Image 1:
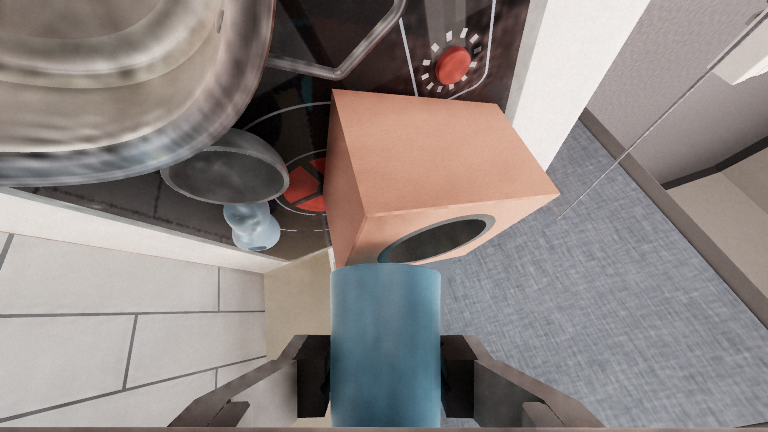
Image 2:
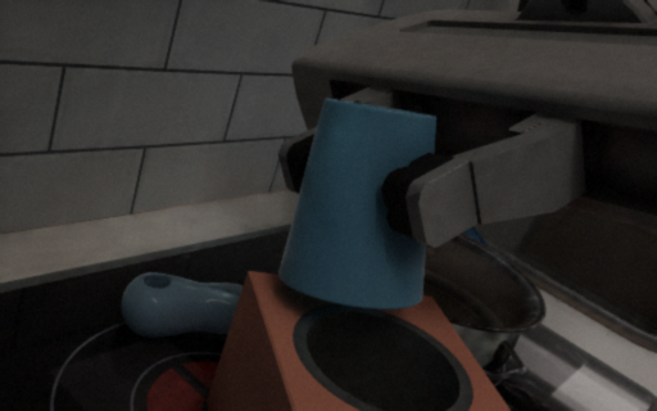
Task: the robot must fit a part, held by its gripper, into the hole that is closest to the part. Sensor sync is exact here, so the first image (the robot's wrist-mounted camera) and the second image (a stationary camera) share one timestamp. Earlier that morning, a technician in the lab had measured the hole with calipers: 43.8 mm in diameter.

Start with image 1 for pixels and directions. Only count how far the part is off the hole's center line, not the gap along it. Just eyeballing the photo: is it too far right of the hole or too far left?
It's too far left.

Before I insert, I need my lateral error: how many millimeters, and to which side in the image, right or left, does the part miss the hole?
23.6 mm, left

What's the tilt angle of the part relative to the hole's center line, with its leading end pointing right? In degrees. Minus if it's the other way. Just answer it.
15

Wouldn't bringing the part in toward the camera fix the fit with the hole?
No

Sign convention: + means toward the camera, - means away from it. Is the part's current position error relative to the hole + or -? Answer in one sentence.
The error is +.
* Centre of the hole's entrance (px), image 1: [435, 244]
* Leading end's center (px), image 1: [385, 276]
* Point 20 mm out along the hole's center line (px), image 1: [453, 291]
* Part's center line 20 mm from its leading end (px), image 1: [385, 332]
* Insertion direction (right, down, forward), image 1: [-0.26, -0.87, 0.42]
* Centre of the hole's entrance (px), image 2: [383, 359]
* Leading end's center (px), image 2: [350, 285]
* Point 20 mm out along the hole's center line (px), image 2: [409, 297]
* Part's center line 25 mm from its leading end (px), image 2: [364, 201]
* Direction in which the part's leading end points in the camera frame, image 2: [-0.16, 0.97, 0.17]
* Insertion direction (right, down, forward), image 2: [-0.31, 0.88, 0.37]
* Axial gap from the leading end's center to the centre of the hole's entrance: 7.7 mm
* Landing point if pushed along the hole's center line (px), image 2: [341, 306]
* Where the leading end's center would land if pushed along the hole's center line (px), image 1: [380, 257]

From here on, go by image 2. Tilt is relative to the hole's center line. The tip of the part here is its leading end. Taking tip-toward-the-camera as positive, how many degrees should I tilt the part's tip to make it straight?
-10 degrees

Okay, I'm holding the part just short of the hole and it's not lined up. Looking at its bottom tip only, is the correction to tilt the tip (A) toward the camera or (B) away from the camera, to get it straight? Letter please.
B

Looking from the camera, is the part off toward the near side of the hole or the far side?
Far side

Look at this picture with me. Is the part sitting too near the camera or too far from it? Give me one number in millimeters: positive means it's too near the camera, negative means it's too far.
-18.1 mm
